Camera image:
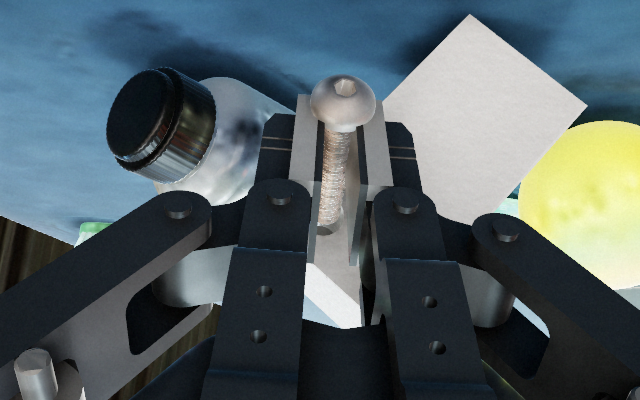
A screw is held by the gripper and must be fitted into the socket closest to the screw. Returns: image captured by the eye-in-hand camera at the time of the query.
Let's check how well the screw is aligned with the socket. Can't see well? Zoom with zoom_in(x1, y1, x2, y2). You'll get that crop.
zoom_in(250, 120, 380, 250)
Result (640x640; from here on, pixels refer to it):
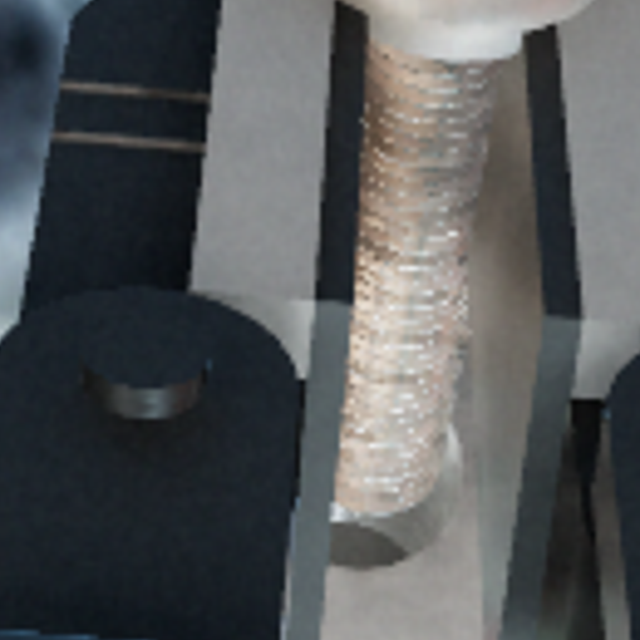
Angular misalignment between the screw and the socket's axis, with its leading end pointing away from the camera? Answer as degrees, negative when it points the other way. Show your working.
If it were straight, the screw would be seen about 17° from end-on
It's seen about 31° from end-on
Its rear end leans 31 - 17 = 14° away from the camera, so its leading end points toward the camera
Answer: -14
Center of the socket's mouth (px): x=360, y=469
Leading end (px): x=373, y=466
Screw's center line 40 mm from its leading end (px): x=438, y=40
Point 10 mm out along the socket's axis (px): x=368, y=417
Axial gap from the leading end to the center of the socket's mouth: 2.0 mm
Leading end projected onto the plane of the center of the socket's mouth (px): x=371, y=476
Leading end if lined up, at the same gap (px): x=362, y=459
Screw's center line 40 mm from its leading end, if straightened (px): x=414, y=217
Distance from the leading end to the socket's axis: 0.7 mm
